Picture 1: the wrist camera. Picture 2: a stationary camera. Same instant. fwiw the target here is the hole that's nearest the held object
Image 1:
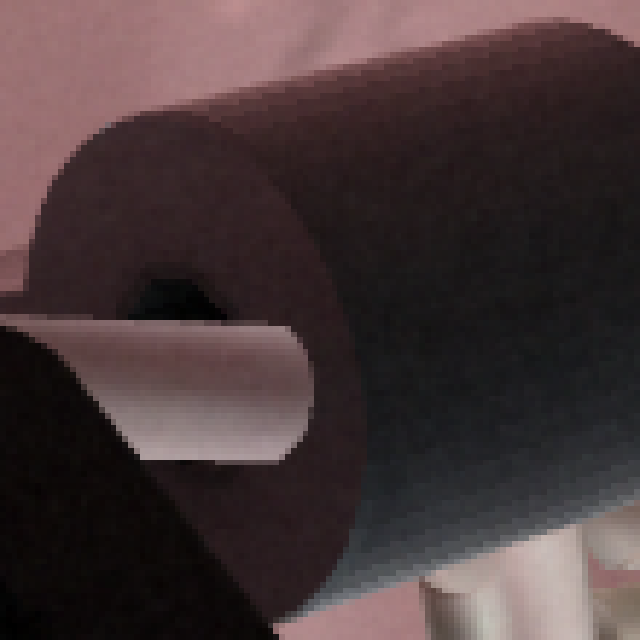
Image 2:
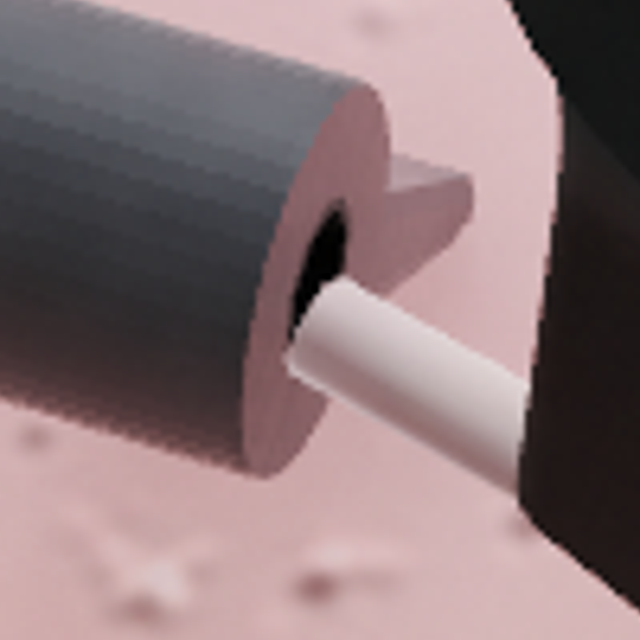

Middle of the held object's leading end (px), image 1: (278, 392)
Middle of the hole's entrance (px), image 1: (186, 375)
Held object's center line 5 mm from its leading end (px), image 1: (166, 390)
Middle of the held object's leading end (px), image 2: (308, 321)
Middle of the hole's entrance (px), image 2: (318, 285)
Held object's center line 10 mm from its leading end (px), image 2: (493, 426)
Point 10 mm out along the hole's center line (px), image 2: (508, 341)
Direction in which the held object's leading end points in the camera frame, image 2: [-0.87, -0.49, 0.00]
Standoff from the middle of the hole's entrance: 2.0 mm
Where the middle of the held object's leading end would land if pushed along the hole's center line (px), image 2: (268, 309)
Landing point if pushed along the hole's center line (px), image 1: (320, 380)
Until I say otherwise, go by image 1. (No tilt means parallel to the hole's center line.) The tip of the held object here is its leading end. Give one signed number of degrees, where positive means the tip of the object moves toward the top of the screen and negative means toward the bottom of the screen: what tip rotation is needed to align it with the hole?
14
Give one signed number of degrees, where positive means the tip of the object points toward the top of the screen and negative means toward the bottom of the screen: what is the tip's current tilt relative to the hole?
-14
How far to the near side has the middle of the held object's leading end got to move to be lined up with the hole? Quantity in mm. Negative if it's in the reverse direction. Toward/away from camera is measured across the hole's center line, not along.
-7.5
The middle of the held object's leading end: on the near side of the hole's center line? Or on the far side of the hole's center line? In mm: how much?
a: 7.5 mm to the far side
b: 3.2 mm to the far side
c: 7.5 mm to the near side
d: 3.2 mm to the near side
c
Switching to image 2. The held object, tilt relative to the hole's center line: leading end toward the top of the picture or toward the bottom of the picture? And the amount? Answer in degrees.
Up, 13°
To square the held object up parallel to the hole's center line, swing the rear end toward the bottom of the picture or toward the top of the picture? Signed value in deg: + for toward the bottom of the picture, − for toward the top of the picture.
-13
